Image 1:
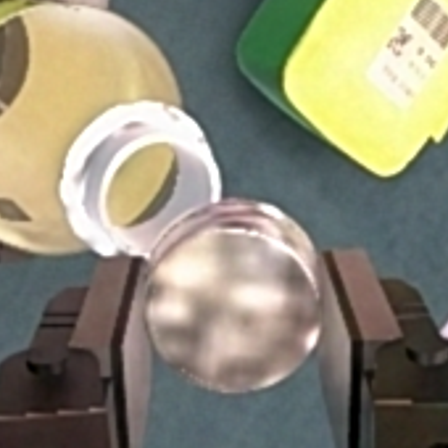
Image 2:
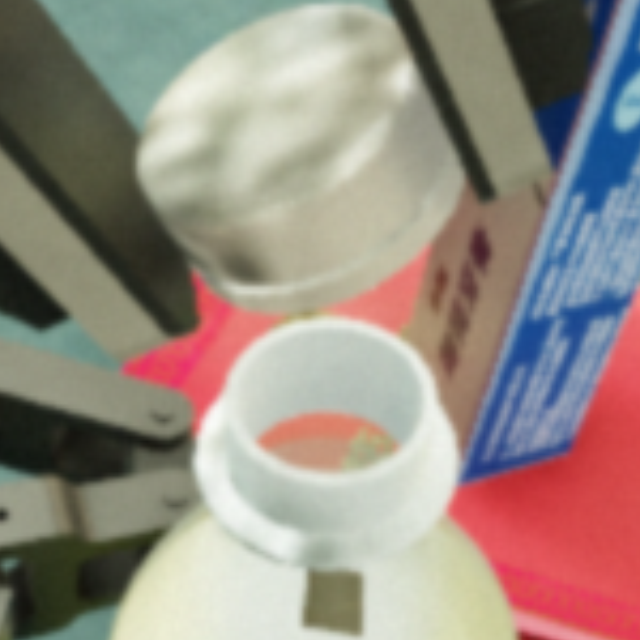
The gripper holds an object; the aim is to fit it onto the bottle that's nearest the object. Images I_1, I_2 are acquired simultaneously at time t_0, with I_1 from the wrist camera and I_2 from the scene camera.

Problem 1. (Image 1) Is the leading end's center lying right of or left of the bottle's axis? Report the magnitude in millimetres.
left, 2.7 mm
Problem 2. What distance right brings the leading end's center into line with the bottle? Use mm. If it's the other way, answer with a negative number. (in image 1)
+2.7
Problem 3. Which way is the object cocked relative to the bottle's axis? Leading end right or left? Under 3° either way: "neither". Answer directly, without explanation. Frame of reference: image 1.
right
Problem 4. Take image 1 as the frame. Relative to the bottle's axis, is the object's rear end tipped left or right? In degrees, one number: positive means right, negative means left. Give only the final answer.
-26
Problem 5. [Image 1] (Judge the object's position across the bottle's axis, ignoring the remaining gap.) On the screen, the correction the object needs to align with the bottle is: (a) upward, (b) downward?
(a) upward
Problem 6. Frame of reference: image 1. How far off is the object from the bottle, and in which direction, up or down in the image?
4.2 mm down
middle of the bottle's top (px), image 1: (161, 197)
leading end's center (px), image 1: (233, 283)
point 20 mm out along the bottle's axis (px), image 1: (207, 228)
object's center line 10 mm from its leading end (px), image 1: (233, 306)
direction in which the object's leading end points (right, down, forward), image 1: [-0.01, -0.30, 0.96]
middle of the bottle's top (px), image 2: (331, 394)
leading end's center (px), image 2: (327, 196)
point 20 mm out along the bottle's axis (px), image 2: (340, 274)
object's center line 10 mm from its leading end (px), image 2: (281, 121)
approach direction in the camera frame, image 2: [-0.11, 0.70, 0.71]
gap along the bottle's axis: 35.1 mm
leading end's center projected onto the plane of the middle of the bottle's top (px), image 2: (314, 425)
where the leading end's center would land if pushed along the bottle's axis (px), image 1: (148, 220)
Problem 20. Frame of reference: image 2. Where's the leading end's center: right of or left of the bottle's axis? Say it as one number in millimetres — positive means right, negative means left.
-1.8
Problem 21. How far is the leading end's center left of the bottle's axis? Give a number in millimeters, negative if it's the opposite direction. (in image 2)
+1.8
